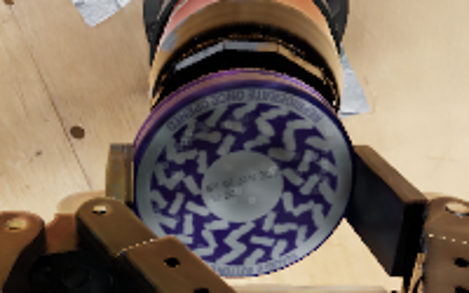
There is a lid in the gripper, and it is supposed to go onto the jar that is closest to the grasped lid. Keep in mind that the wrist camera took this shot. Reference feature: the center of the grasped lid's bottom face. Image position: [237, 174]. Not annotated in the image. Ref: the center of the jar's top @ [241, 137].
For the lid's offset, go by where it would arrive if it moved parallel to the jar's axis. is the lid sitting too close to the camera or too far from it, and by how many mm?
too far from the camera, 5.7 mm
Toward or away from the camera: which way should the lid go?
Toward the camera
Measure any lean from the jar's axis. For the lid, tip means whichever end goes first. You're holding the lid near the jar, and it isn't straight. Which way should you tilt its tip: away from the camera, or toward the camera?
toward
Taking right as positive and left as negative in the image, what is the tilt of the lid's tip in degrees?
-11°
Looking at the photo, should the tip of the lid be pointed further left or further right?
It should be pointed further right.
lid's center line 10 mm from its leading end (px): [243, 190]
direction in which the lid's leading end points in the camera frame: [0.01, -0.42, 0.91]
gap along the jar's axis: 12.9 mm
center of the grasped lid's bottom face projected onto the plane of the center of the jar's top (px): [237, 152]
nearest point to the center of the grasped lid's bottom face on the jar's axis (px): [240, 158]
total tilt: 12 degrees
